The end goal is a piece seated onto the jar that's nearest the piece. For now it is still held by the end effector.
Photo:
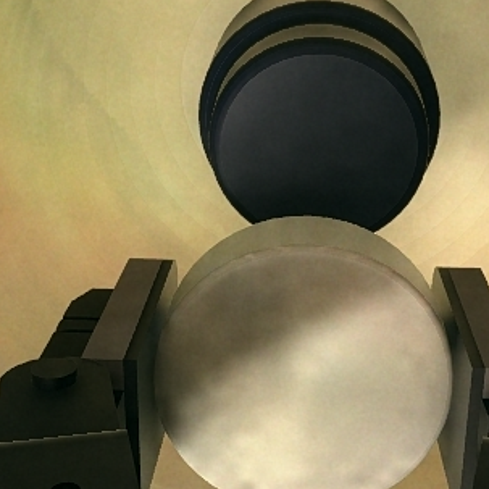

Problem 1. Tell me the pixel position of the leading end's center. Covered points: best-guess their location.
(304, 346)

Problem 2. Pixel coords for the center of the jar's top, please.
(319, 151)

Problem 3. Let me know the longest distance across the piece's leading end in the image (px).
279

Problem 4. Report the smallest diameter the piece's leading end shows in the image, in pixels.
251

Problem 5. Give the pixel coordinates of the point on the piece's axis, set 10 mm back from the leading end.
(304, 378)

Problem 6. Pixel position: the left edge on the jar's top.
(208, 148)

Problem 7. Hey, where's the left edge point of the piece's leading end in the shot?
(164, 345)

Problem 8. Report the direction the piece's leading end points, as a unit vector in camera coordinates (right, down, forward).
[-0.03, -0.37, 0.93]

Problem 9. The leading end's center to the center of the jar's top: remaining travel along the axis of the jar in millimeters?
23.4 mm

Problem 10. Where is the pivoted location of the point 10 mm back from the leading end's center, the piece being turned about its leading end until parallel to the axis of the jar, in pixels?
(303, 385)

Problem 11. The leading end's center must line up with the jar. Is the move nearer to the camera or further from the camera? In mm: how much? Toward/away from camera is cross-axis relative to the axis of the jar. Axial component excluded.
20.9 mm nearer

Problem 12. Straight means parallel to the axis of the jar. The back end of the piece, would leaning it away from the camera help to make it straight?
Yes

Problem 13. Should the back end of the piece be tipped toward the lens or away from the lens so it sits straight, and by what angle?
Away from the lens, 6°

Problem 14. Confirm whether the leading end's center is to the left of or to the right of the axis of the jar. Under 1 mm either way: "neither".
left

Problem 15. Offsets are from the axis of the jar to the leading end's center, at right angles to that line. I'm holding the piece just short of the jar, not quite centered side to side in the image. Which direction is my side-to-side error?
Leftward.
